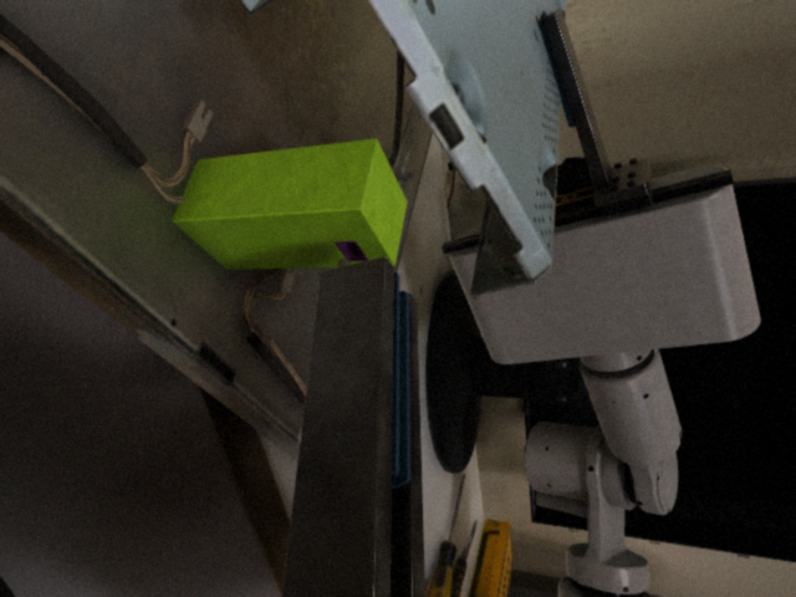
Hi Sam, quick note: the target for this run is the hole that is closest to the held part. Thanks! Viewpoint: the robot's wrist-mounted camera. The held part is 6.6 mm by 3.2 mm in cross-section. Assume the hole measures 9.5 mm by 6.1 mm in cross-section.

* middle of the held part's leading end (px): (348, 264)
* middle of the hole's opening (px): (351, 251)
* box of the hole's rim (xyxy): [336, 242, 366, 259]
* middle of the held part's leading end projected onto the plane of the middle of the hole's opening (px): (352, 245)
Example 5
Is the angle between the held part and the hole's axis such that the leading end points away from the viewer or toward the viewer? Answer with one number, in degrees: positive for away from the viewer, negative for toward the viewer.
7
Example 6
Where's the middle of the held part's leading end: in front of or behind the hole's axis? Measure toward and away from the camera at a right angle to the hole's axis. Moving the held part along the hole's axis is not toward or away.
in front
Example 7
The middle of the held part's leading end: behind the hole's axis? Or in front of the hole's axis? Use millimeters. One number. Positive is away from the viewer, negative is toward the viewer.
-3.5
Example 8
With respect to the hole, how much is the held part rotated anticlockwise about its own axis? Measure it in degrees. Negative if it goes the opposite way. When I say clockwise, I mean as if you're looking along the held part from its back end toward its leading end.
16
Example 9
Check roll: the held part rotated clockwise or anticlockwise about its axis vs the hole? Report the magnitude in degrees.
16° anticlockwise
